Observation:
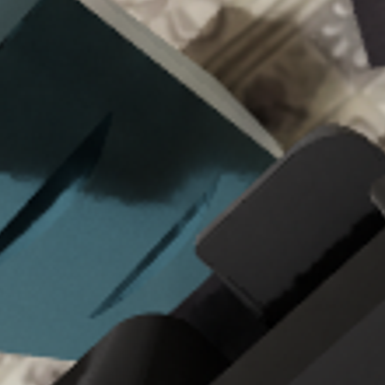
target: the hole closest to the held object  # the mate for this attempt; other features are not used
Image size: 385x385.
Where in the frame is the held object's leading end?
(209, 268)

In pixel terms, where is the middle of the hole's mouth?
(162, 254)

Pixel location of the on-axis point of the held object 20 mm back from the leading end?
(256, 330)

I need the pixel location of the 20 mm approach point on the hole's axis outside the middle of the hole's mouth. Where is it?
(198, 310)

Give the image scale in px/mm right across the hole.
3.8

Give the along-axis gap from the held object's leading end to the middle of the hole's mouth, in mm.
13 mm

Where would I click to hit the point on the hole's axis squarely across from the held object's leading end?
(185, 289)

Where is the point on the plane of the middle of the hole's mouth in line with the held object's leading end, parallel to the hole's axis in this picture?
(185, 234)

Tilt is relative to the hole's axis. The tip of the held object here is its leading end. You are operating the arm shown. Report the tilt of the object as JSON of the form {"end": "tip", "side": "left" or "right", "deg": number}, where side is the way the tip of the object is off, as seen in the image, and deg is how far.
{"end": "tip", "side": "left", "deg": 2.4}

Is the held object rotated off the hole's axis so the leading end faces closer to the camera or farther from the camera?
Closer

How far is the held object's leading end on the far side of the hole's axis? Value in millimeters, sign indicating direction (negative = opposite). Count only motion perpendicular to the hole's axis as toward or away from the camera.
-1
